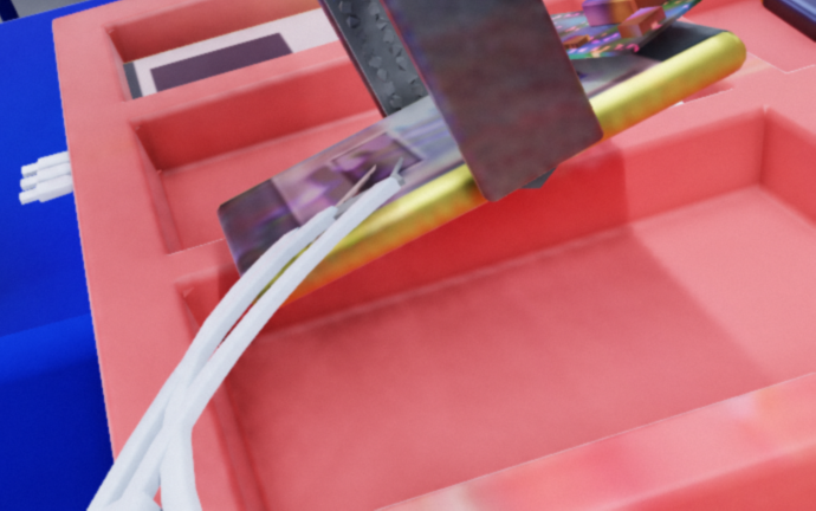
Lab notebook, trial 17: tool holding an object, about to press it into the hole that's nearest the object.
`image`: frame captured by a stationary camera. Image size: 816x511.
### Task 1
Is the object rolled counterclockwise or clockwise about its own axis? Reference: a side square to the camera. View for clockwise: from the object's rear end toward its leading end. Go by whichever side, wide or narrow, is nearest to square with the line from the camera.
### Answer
Counterclockwise
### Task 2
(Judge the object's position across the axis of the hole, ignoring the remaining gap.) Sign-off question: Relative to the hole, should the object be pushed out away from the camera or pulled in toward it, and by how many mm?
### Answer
In toward the camera, 12.6 mm
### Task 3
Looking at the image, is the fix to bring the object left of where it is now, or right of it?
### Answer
The fix is to bring it right.
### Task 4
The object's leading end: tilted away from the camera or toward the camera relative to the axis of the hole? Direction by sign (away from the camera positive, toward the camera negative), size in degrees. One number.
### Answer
-9
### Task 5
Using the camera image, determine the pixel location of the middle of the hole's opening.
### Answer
(559, 285)
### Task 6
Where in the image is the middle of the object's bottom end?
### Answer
(459, 164)
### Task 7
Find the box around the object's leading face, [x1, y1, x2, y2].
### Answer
[230, 38, 750, 322]
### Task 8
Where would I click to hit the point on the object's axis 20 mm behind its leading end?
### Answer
(425, 88)
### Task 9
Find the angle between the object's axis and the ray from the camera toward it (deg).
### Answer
69 degrees
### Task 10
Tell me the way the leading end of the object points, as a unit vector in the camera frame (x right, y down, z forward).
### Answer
[0.45, 0.86, 0.23]
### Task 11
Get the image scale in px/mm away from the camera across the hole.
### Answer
2.8
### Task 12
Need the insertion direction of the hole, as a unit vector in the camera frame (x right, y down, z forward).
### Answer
[0.22, 0.86, 0.46]
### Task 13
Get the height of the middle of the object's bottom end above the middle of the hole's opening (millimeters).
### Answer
26.8 mm
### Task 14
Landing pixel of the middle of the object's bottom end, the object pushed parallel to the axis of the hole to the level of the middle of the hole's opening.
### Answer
(471, 258)
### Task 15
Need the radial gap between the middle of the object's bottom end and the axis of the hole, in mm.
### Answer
22.8 mm
